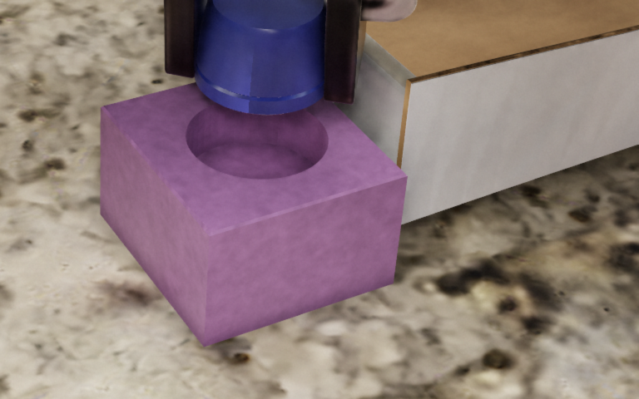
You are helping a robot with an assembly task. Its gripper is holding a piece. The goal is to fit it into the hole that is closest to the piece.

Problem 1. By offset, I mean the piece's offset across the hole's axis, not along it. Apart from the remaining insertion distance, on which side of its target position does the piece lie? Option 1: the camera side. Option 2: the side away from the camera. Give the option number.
2

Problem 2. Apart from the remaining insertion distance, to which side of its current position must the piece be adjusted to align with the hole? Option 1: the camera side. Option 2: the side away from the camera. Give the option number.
1
